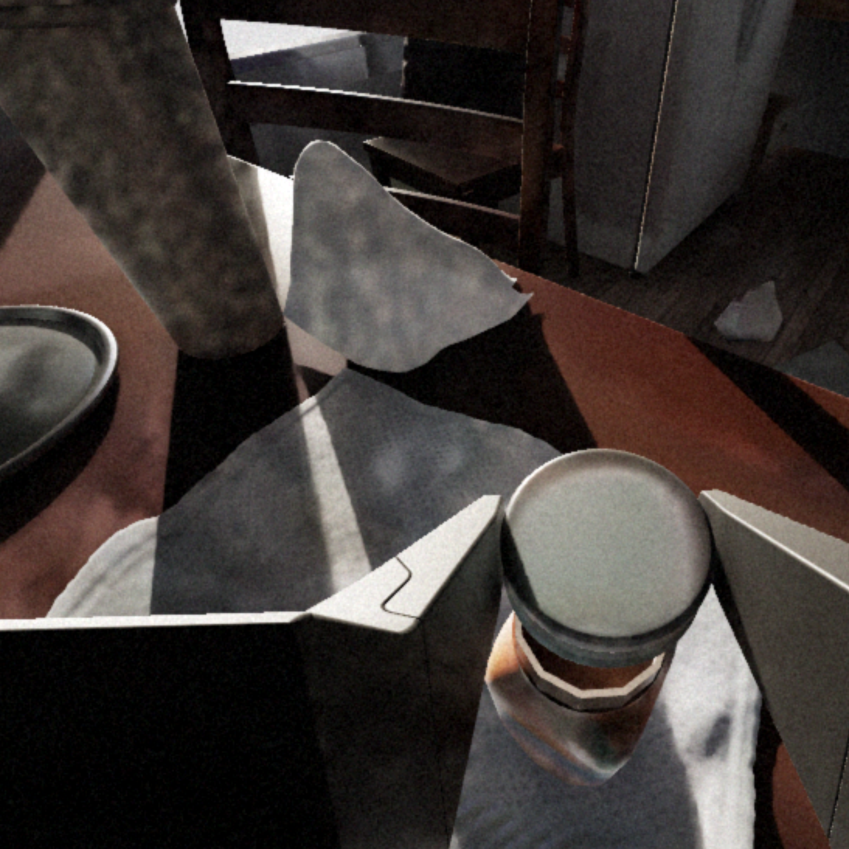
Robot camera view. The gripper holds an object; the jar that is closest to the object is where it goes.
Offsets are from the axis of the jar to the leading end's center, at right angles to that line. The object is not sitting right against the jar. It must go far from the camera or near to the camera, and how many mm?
Near to the camera, by 4.6 mm.

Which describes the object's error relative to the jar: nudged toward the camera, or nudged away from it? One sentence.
It's nudged away from the camera.

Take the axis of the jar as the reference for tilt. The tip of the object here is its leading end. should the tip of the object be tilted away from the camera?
no
